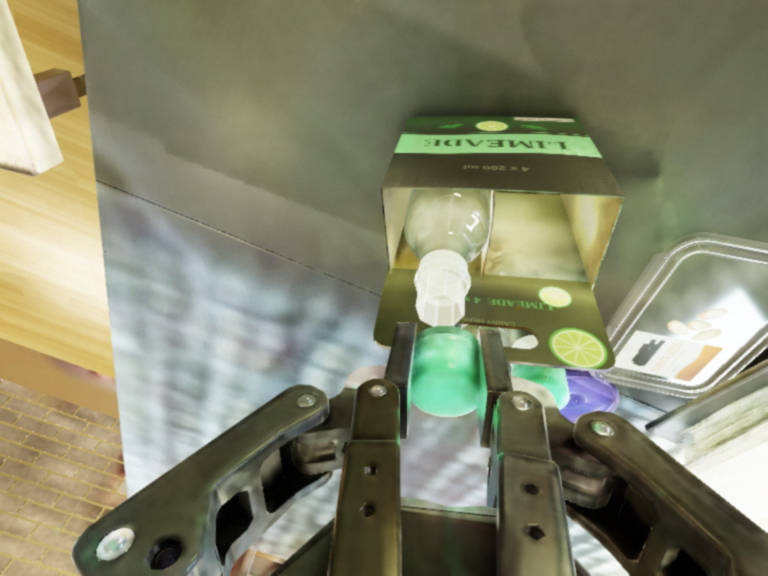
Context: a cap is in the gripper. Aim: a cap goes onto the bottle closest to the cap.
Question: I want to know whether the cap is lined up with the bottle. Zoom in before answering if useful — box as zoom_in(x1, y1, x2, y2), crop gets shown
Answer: zoom_in(370, 240, 560, 430)
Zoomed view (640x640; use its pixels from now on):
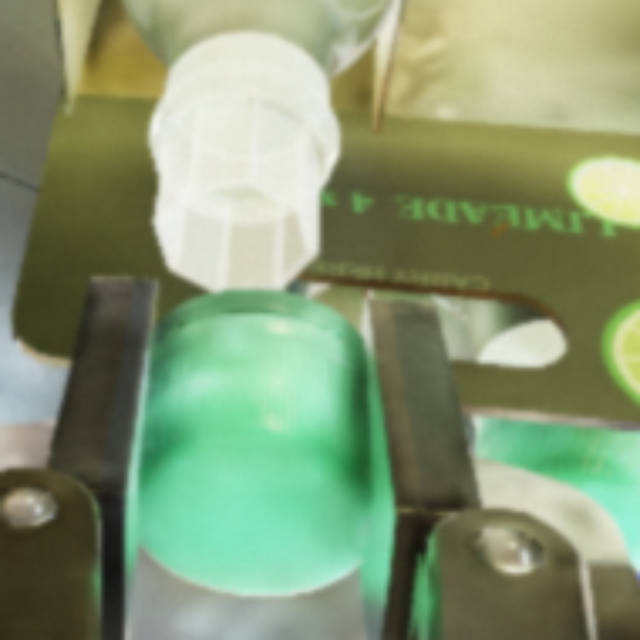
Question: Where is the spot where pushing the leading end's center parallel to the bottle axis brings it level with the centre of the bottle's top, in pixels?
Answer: (265, 208)
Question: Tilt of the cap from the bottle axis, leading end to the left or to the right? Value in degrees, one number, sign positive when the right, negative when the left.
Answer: -1
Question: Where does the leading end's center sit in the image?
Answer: (256, 370)
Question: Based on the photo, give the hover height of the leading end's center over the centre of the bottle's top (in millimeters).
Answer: 26.8
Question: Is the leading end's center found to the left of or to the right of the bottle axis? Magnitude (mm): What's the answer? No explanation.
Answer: 3.4 mm right
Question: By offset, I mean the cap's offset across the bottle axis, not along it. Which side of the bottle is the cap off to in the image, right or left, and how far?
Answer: Right, 3.4 mm
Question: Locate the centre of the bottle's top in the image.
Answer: (236, 239)
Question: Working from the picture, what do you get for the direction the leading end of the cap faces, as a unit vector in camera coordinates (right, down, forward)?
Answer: [0.15, -0.62, 0.77]
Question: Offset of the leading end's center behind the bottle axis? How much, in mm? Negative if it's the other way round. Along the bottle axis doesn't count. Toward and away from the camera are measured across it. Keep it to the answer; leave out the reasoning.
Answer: -5.6
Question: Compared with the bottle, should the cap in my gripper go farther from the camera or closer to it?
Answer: It should go farther from the camera.
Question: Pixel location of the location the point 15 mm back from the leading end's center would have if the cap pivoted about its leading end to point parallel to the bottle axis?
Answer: (250, 480)
